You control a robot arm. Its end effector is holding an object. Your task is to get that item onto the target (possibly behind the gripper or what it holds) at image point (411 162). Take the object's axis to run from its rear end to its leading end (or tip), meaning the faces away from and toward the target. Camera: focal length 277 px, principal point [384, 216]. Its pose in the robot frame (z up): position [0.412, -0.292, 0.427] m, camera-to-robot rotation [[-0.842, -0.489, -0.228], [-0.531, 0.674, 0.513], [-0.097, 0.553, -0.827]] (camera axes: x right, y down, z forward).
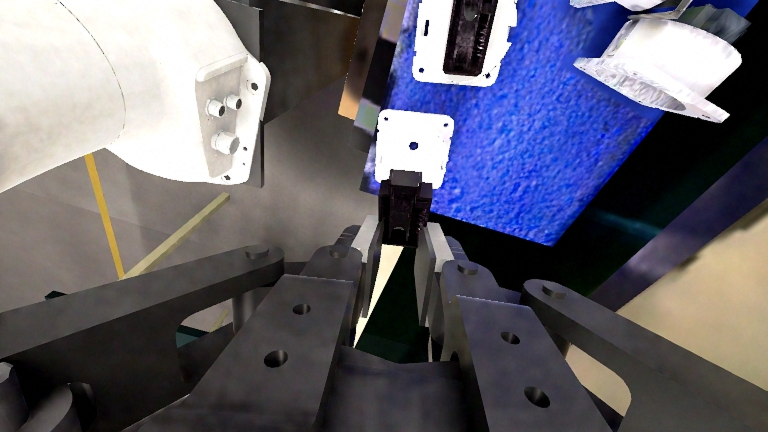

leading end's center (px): [404, 204]
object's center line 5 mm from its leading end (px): [403, 215]
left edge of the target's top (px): [375, 161]
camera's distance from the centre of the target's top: 16.3 cm
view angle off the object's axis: 47°
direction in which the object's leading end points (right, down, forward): [0.12, -0.76, 0.64]
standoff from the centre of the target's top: 61.3 mm
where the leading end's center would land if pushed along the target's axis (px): [408, 147]
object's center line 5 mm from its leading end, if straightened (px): [403, 212]

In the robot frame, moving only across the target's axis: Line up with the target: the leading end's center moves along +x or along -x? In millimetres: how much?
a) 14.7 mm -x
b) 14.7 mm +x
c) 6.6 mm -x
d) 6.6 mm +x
c

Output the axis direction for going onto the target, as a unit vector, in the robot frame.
[0.00, 0.00, -1.00]

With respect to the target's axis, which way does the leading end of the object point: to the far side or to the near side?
near side

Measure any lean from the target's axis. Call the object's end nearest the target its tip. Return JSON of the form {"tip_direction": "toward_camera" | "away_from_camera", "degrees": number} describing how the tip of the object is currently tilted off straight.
{"tip_direction": "toward_camera", "degrees": 16}

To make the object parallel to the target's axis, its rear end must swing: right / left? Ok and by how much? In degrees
2° right

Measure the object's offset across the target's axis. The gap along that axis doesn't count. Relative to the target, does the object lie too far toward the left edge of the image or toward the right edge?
It lies too far toward the left edge.

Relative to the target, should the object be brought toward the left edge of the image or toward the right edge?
It should be brought toward the right edge.

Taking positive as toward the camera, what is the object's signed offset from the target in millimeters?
+8.7 mm

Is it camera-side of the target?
Yes.

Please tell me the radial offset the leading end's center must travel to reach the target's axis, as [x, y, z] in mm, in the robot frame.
[-6.6, 6.1, 0.0]

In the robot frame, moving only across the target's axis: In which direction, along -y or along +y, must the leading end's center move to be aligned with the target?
+y
